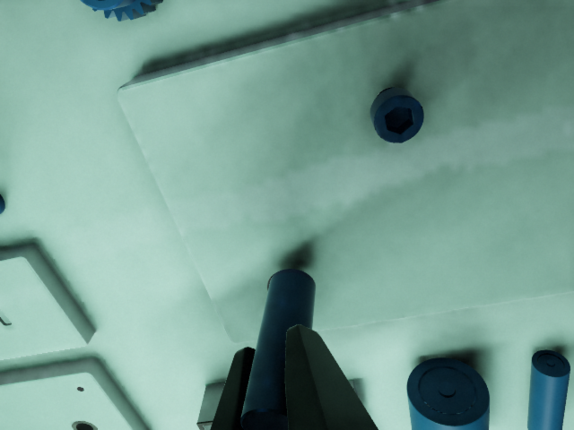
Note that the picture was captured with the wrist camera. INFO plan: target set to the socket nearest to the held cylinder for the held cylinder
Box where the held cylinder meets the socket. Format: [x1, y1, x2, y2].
[140, 120, 450, 430]
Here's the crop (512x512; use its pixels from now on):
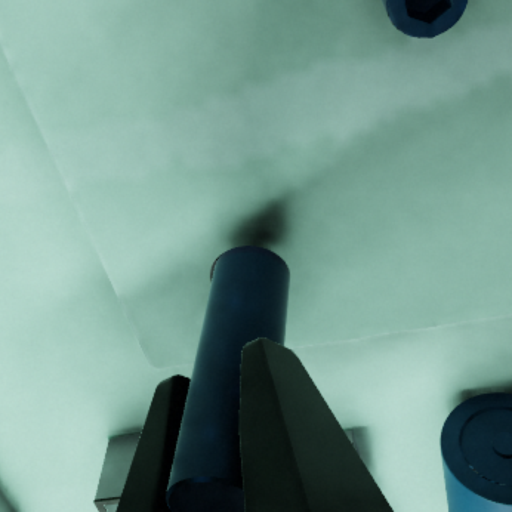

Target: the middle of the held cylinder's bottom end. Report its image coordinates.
[252, 272]

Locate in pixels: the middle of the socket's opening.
[248, 276]

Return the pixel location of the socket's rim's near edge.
[249, 246]

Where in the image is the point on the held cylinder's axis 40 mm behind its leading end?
[225, 452]

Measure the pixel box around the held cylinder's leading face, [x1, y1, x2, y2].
[214, 244, 290, 298]

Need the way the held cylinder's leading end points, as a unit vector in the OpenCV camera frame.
[0.12, -0.58, 0.81]

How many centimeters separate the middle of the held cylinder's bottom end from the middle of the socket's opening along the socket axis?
0.72 cm

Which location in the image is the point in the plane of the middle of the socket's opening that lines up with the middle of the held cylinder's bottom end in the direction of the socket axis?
[253, 250]

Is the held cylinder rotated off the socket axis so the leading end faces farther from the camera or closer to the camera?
closer

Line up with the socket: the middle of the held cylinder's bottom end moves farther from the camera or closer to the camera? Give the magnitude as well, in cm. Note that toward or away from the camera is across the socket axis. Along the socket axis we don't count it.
farther, 0.75 cm

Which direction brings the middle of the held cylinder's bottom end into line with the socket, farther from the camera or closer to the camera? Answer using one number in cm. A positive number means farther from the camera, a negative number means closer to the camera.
0.75

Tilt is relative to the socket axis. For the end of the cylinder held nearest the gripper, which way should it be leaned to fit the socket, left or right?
right

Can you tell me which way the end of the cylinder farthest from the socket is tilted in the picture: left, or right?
Left
